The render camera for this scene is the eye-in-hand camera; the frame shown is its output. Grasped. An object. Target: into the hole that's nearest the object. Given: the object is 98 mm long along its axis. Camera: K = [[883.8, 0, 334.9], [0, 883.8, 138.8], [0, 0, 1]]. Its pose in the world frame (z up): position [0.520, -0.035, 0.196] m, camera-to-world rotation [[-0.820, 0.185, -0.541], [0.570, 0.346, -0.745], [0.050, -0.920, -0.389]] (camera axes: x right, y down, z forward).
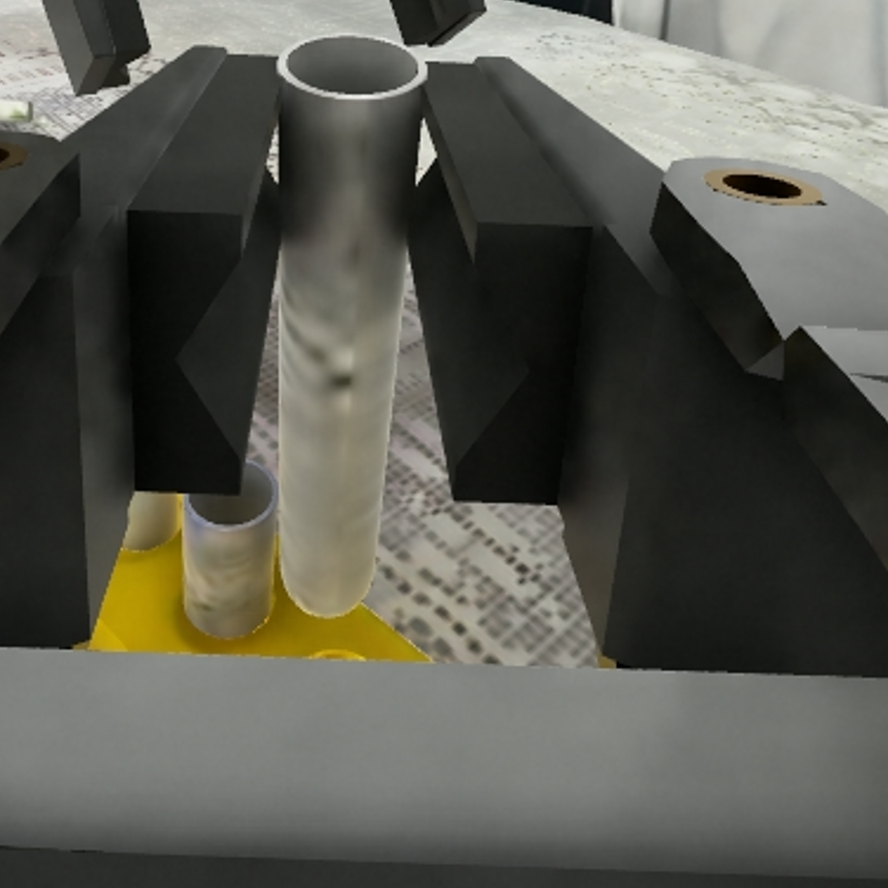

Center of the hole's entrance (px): (336, 695)
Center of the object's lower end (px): (326, 584)
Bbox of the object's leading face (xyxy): [287, 549, 365, 622]
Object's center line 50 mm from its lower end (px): (337, 371)
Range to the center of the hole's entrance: 17.8 cm
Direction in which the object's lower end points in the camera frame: [-0.04, 0.86, 0.51]
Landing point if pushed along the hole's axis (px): (321, 657)
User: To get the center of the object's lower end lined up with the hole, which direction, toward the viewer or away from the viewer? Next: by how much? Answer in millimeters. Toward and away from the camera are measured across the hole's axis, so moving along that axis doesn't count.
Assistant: Toward, 7 mm
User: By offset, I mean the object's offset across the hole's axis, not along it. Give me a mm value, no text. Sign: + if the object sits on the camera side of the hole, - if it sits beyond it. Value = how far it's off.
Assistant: -7
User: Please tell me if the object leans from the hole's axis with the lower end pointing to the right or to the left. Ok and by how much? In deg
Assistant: 0 degrees
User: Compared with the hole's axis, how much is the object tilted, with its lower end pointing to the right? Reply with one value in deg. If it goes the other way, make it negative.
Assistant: 0
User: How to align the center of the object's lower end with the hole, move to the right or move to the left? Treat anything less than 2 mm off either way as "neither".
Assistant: Right
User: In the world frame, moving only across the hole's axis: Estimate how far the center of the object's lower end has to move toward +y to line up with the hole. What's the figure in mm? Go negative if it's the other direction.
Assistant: 7
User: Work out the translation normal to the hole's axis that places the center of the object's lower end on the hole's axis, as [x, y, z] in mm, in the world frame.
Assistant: [1.7, 7.1, 0.0]
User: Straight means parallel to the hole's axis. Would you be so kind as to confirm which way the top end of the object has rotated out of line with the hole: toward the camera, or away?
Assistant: Toward
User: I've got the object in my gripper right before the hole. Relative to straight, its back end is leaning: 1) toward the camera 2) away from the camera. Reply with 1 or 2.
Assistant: 1
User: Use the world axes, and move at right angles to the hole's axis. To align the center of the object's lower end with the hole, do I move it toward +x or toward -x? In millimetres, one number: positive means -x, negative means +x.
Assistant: -2
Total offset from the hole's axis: 7 mm
